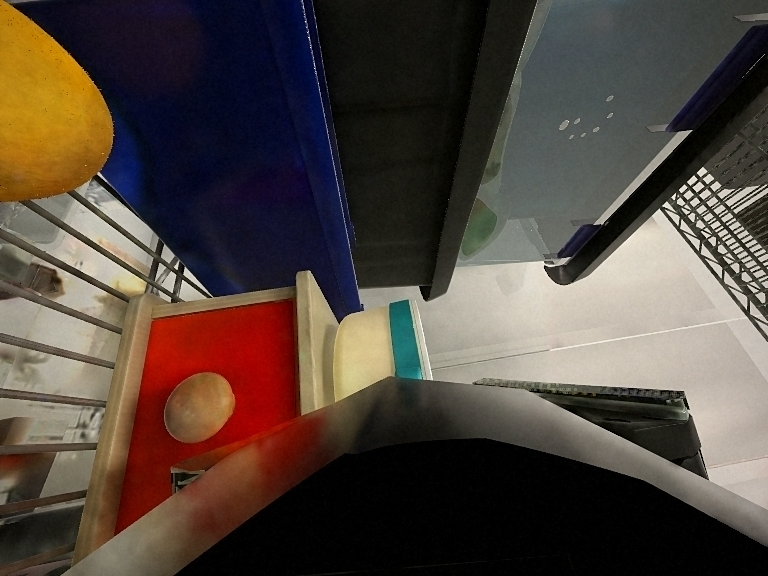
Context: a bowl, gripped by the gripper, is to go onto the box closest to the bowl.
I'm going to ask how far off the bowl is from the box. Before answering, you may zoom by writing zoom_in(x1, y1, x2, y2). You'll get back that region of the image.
zoom_in(160, 116, 620, 576)
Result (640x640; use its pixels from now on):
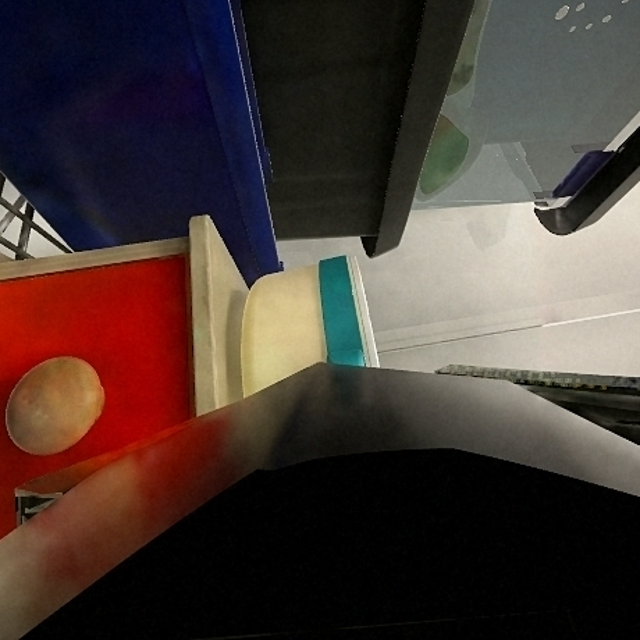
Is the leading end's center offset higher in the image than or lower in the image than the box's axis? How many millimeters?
1.5 mm higher
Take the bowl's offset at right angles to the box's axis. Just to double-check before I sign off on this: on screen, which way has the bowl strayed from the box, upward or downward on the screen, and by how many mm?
Upward, 1.5 mm
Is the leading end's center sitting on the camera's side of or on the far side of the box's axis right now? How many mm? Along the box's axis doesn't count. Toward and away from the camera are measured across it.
Unclear from this view: somewhere between 13.0 mm to the camera's side and 8.0 mm to the far side. I'd look again from closer, or from another side.
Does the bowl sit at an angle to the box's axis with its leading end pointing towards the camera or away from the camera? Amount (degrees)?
8° away
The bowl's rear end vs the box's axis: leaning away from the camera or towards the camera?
towards
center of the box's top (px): (246, 388)
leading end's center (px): (269, 382)
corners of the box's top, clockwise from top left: (206, 206), (252, 295), (274, 515), (229, 635)
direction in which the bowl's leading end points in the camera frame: [-0.98, 0.18, 0.07]
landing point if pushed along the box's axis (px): (245, 386)
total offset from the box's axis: 1.6 mm
